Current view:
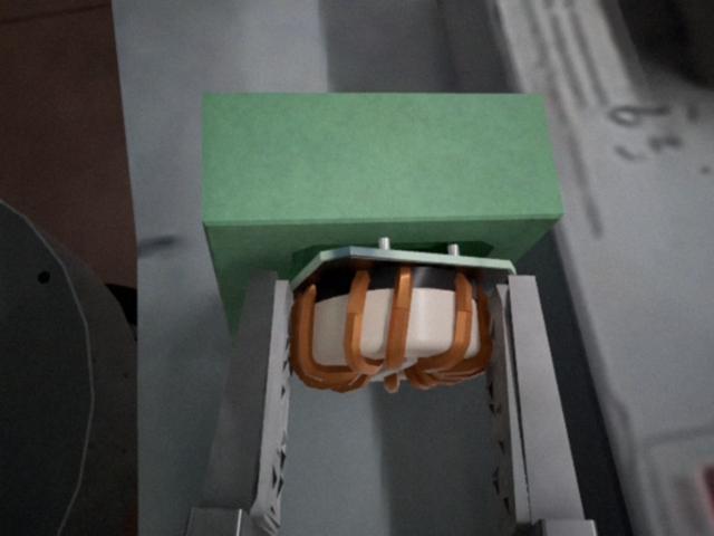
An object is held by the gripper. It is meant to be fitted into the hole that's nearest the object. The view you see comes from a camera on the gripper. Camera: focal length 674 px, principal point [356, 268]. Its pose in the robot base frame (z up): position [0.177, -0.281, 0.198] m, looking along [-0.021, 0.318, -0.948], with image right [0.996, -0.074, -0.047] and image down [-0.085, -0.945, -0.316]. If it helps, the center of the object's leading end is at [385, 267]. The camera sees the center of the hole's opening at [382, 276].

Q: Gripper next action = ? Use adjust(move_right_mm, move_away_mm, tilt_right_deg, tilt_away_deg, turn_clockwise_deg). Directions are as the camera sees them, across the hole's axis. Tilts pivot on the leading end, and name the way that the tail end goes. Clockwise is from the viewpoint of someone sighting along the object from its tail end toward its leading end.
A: adjust(-0.6, 12.0, 1, 0, -16)
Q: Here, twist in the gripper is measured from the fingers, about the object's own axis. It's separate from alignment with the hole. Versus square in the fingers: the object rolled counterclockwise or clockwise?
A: Clockwise
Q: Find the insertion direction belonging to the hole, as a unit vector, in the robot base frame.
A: [0.00, 1.00, 0.00]
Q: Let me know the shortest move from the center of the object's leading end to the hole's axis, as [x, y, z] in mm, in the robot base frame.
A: [-0.4, 0.0, -12.0]
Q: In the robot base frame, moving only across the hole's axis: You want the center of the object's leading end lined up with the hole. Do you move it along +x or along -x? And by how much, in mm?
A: -x, 0.4 mm
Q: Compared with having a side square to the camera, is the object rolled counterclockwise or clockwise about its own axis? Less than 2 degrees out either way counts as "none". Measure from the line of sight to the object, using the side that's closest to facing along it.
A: Clockwise
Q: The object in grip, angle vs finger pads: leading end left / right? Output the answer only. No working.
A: Left
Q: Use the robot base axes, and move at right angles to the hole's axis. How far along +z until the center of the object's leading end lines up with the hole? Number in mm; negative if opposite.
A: -12.0
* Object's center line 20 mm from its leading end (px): [393, 375]
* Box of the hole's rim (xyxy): [287, 240, 501, 305]
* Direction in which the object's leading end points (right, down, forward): [-0.06, -0.95, 0.32]
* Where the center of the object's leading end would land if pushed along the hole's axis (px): [384, 256]
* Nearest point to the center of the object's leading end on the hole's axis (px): [383, 286]
